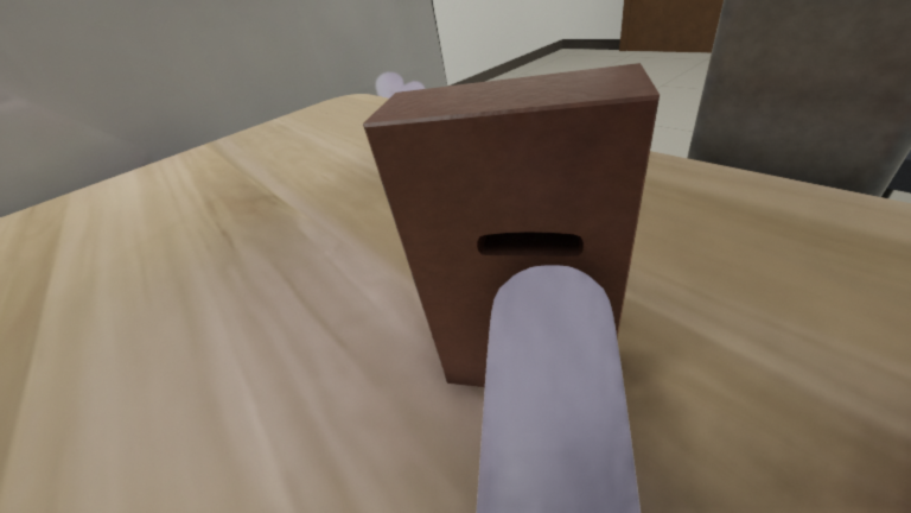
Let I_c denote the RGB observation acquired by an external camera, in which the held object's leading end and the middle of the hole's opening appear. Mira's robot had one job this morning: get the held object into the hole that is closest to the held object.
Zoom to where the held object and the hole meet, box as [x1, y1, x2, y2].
[310, 43, 780, 513]
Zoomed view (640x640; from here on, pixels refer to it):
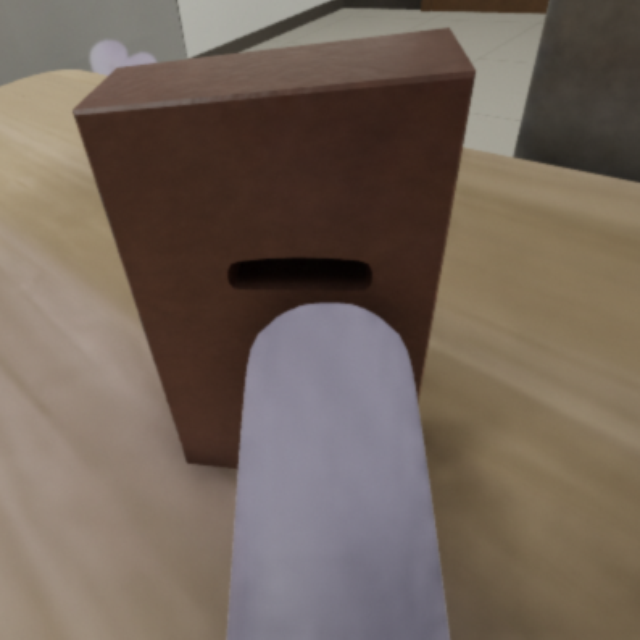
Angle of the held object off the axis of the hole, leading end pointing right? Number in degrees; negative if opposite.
-1
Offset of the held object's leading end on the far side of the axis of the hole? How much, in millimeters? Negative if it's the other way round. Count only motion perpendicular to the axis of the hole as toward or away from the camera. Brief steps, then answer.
Leading end at x=329, y=306, hole at x=297, y=274
Gap along the axis ≈ 13.4 mm
Pushed straight in, it lands at x=331, y=249
Its miss has a component of 26.6 px closer to the camera
Scale that way ≈ 5.02 px/mm
Offset = 26.6 / 5.02 = 5.3 mm
Answer: -5.3
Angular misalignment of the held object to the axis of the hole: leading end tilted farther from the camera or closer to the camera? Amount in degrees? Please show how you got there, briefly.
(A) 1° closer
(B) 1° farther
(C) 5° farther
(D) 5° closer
If it were straight, the held object would be seen about 42° from end-on
It's seen about 47° from end-on
Its rear end leans 47 - 42 = 5° farther from the camera, so its leading end points closer to the camera
Answer: D
